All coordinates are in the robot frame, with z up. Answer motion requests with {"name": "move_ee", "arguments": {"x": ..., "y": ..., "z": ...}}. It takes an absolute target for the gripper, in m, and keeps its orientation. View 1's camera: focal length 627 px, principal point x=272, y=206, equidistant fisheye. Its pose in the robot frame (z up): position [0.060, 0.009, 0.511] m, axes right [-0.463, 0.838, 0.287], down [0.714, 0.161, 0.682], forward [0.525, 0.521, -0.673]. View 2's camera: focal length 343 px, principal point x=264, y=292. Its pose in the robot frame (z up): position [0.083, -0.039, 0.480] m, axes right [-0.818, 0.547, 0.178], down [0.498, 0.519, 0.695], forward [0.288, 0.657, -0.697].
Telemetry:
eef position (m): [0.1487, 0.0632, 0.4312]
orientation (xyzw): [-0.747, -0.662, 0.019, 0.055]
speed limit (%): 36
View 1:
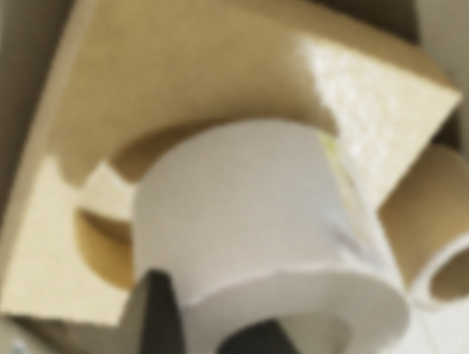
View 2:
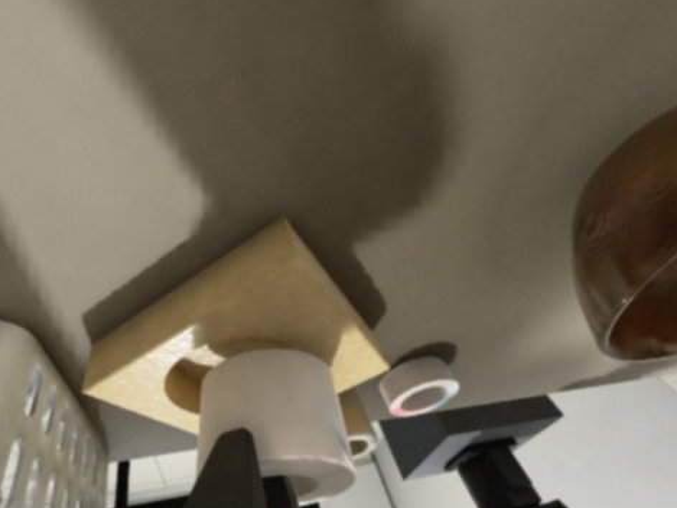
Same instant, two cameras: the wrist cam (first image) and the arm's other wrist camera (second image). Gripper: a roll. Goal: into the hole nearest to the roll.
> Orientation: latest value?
[-0.747, -0.662, 0.019, 0.055]
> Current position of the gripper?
[0.1487, 0.0632, 0.4312]
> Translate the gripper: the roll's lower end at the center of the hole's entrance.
{"name": "move_ee", "arguments": {"x": 0.1578, "y": 0.0530, "z": 0.4278}}
